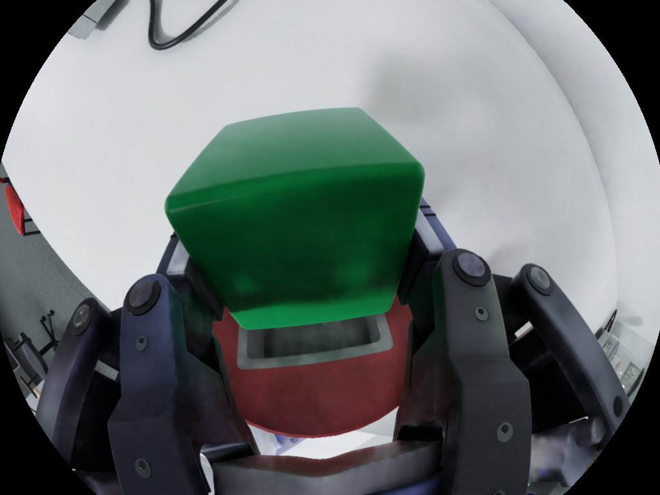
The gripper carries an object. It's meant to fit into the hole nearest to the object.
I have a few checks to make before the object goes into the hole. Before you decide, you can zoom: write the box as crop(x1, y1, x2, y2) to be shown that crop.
crop(80, 50, 450, 420)
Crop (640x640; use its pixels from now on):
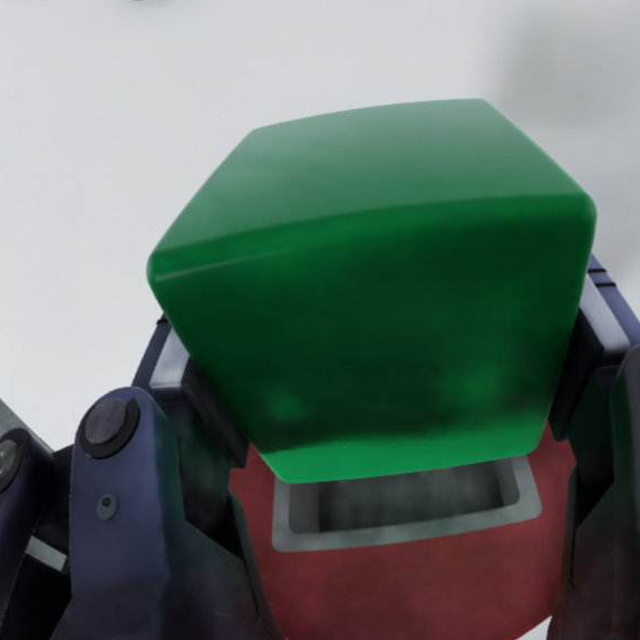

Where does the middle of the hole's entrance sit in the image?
(392, 422)

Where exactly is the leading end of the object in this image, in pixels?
(398, 372)

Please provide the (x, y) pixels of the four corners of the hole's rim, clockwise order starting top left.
(299, 359), (473, 333), (523, 503), (288, 534)

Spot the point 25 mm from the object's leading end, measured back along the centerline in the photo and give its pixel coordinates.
(383, 280)

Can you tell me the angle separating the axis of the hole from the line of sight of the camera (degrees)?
34

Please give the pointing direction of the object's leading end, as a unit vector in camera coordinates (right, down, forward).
[0.05, 0.70, 0.71]

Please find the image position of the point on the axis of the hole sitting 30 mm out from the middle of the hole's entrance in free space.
(370, 333)

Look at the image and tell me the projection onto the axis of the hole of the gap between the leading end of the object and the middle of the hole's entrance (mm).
13.8

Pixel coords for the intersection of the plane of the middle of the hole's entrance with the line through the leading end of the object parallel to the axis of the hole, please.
(406, 408)

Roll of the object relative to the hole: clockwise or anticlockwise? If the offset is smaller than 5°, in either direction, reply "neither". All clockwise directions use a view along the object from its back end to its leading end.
neither

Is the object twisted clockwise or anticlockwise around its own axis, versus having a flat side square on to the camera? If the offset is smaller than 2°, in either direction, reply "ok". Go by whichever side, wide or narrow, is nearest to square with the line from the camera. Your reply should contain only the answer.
clockwise

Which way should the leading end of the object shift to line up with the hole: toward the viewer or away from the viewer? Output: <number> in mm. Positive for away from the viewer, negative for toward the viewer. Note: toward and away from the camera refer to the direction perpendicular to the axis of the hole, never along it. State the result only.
-3.3

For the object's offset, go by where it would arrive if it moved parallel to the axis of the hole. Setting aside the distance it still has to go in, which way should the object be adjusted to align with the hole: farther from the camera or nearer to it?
Nearer

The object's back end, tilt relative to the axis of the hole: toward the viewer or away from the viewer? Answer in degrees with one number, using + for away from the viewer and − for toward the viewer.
0

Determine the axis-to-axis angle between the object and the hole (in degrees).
1
